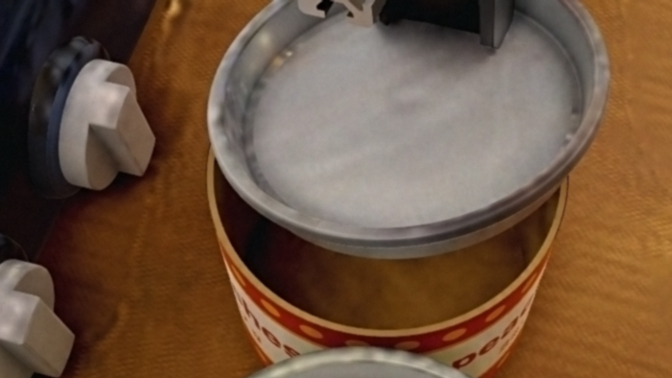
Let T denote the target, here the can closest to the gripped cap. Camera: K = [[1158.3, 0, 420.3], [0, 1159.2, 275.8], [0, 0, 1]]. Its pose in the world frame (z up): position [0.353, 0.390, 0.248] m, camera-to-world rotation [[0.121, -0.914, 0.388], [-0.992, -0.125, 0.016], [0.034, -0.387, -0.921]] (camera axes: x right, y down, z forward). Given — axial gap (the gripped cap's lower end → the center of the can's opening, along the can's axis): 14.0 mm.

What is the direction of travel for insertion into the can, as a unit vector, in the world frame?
[0.00, 0.00, -1.00]
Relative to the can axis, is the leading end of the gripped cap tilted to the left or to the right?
Right
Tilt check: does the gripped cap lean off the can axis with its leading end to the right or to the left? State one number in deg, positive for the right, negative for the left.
10
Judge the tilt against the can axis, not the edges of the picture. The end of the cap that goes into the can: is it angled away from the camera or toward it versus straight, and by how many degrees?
Toward the camera, 13°
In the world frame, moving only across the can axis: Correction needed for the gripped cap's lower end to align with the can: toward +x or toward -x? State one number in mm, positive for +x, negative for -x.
-2.7
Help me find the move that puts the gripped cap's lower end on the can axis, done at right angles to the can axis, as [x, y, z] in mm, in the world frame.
[-2.7, 3.7, 0.0]
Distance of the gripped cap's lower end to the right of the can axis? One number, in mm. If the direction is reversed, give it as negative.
4.0
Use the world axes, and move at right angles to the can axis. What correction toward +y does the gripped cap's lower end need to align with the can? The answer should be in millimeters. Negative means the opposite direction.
3.7
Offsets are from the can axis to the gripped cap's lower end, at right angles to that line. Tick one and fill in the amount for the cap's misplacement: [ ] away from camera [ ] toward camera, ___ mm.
Away from camera, 2.3 mm
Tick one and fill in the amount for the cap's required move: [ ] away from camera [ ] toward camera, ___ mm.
Toward camera, 2.3 mm
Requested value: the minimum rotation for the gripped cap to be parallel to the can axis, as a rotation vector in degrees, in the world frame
[11, -12, 0]
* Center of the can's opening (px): [388, 168]
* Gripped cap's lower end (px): [412, 118]
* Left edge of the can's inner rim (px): [212, 162]
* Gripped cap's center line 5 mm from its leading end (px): [408, 97]
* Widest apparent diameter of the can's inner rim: 348 px
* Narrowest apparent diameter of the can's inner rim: 307 px
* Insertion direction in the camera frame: [-0.03, 0.39, 0.92]
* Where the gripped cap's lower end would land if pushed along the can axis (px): [410, 158]
